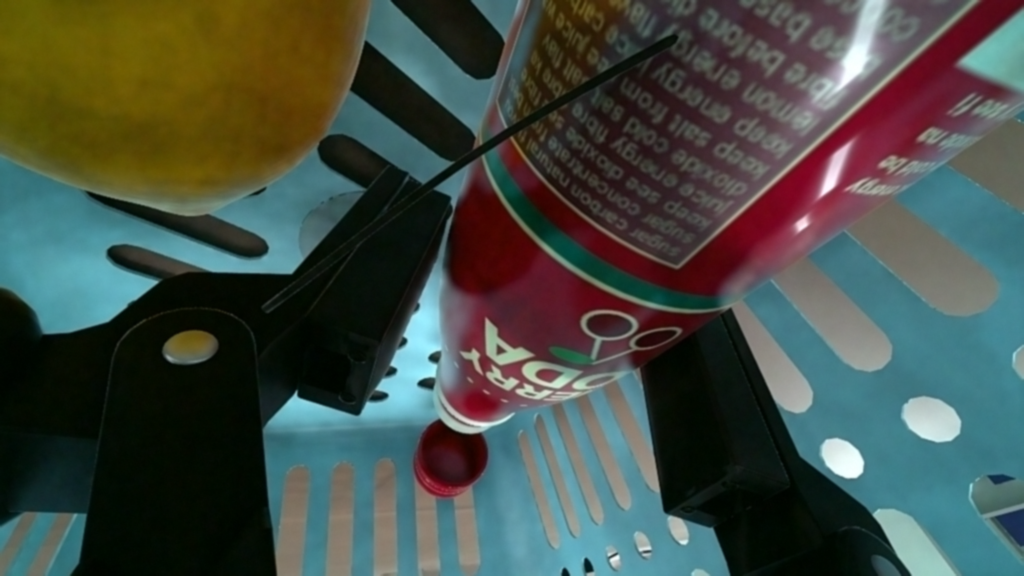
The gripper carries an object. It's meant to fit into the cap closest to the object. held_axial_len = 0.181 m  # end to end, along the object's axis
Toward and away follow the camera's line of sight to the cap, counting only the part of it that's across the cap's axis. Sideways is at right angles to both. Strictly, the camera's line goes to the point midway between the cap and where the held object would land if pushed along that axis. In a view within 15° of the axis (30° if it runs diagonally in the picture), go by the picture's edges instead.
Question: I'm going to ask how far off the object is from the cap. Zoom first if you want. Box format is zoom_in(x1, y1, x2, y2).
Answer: zoom_in(280, 130, 690, 540)
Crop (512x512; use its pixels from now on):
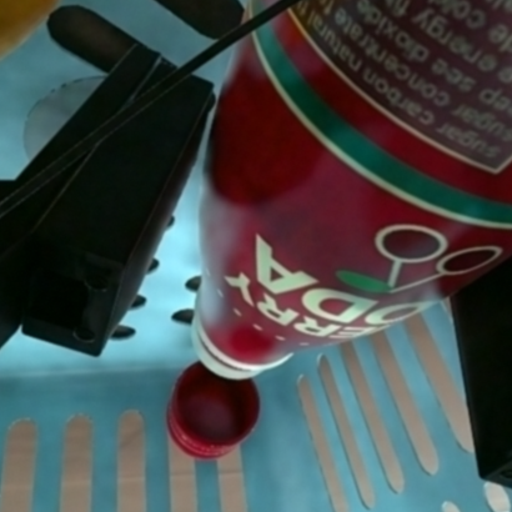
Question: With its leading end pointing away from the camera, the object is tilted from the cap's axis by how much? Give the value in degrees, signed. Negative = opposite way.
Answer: 9.7
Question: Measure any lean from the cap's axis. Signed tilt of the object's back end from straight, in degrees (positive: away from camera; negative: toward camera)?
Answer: -9.7°
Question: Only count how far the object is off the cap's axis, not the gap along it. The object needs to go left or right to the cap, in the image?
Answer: Right
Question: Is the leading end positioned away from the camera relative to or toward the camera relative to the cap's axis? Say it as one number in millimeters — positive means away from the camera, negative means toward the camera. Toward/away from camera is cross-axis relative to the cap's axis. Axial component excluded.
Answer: 3.1
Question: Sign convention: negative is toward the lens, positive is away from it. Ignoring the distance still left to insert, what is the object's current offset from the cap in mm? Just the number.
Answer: 3.1
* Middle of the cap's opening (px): (217, 399)
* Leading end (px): (236, 332)
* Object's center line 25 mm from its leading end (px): (258, 302)
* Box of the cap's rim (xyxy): [177, 361, 256, 441]
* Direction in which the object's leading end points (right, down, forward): [-0.32, 0.53, 0.78]
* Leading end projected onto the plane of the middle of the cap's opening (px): (207, 383)
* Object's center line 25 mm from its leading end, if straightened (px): (261, 289)
